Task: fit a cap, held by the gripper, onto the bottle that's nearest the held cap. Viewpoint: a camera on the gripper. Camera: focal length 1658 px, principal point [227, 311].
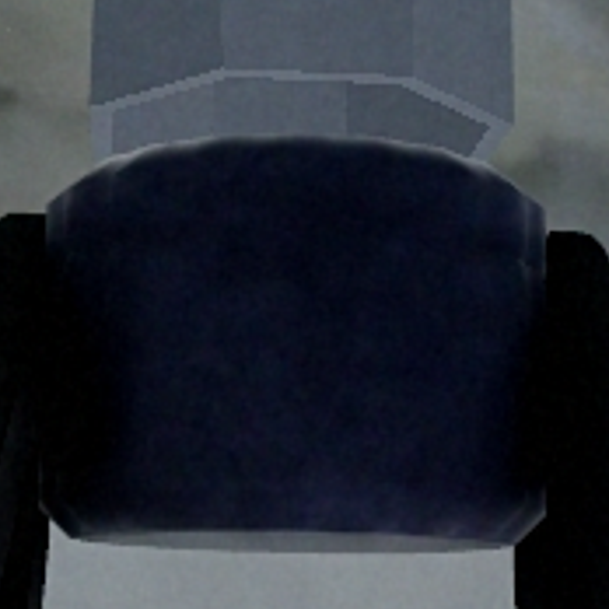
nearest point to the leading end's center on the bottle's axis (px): [293, 178]
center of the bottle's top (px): [294, 143]
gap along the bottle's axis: 2.5 mm
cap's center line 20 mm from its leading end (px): [290, 483]
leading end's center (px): [294, 196]
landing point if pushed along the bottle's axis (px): [295, 162]

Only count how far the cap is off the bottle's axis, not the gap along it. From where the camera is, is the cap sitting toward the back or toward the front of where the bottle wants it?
back

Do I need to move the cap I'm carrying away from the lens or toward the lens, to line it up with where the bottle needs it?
I need to move it toward the lens.

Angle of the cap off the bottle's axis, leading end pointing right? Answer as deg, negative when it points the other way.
0
